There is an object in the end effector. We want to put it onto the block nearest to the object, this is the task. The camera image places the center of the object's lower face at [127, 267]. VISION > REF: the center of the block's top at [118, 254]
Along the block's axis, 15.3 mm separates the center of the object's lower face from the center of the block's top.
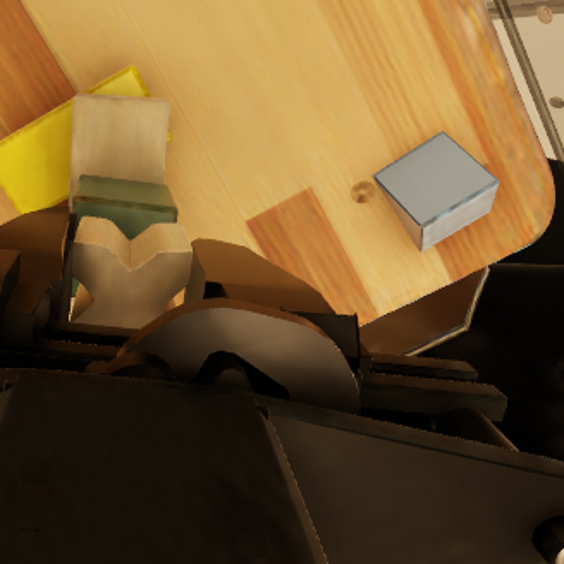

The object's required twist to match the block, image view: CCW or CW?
CW

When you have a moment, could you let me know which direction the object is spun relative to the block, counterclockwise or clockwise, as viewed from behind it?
Counterclockwise

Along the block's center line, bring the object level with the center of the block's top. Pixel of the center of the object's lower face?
[126, 247]

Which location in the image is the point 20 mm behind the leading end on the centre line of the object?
[127, 296]

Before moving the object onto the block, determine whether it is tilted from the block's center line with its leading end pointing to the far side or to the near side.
far side

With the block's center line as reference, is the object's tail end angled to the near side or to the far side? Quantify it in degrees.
near side, 4°

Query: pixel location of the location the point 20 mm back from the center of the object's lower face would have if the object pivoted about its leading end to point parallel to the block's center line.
[128, 302]

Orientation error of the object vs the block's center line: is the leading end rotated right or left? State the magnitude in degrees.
0°

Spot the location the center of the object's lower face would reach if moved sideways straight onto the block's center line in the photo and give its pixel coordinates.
[118, 276]

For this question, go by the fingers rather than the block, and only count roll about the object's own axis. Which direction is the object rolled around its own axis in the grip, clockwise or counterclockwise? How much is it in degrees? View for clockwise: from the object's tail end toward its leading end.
0°

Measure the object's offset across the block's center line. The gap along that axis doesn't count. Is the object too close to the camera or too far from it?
Too close

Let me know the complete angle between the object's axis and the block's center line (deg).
4°
